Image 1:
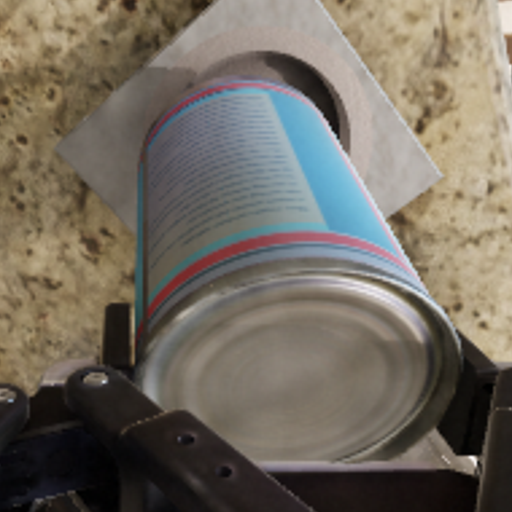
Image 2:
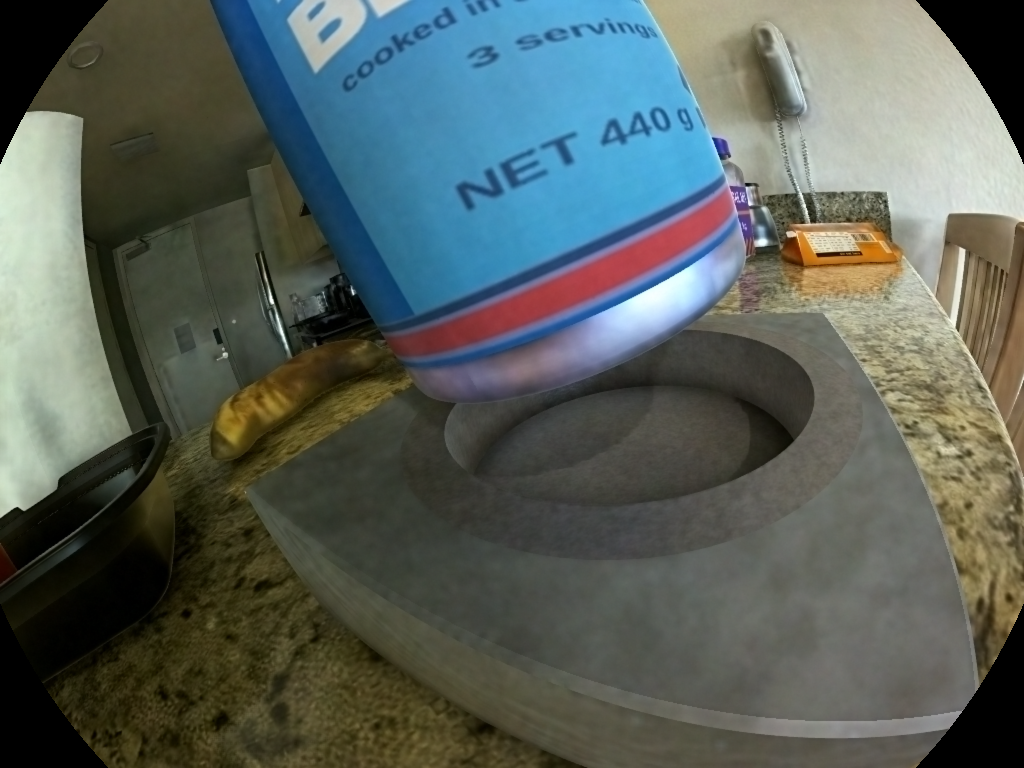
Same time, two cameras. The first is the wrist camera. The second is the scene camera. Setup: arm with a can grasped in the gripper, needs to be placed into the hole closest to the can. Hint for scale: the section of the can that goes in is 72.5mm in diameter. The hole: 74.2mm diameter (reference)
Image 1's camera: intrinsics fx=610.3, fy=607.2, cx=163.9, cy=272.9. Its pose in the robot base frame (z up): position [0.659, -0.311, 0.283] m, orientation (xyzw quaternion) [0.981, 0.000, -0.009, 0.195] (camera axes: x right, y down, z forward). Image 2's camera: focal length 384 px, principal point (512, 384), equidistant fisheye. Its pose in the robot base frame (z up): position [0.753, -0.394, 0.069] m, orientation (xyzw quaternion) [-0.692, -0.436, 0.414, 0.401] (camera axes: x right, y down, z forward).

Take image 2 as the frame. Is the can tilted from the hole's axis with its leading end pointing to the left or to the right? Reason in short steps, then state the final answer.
Leading end at (572, 297)
50 mm back along its center line: (462, 80)
If it were straight, that would be at (518, 72)
The difference has a component of 51.7 px to the left
At about 5.02 px/mm, that's 51.7 / 5.02 = 10.3 mm
Its rear end leans asin(10.3 / 50) = 12° that way, so its leading end points to the right
Answer: Right
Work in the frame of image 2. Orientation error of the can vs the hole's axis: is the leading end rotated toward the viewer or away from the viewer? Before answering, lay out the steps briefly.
If it were straight, the can would be seen about 81° from end-on
It's seen about 73° from end-on
Its rear end leans 81 - 73 = 8° toward the viewer, so its leading end points away from the viewer
Answer: Away
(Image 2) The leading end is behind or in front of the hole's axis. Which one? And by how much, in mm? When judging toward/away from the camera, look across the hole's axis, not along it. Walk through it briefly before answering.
Image 2: leading end at (572, 297), hole at (625, 382)
Image 1: leading end at (234, 168), hole at (256, 149)
Let g be the gap along the axis, d the offset away from image 2's camera, and s the offset to the right in image 2
s ≈ -7.9 mm
In image 2 it looks 18.6 mm out along the axis: 0.92 g + 0.38 d + 0.02 s = 18.6
In image 1 it looks 1.7 mm out along the axis: 0.23 g - 0.85 d - 0.47 s = 1.7
Solving: g = 17.5 mm, d = 7.1 mm
Answer: Behind, 7.1 mm
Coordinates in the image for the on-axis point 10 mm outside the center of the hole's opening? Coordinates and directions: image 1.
(259, 154)
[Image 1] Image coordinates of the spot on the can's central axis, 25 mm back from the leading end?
(243, 202)
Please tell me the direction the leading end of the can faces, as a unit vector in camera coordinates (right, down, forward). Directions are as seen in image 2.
[0.44, 0.80, 0.41]
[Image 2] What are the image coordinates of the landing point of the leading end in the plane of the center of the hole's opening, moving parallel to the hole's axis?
(587, 375)
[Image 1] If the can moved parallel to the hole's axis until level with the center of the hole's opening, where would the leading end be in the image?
(231, 158)
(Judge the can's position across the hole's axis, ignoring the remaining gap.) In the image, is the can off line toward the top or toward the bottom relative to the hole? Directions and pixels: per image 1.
Toward the bottom
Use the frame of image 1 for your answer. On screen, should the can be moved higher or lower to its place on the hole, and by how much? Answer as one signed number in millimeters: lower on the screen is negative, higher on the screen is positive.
+3.9 mm
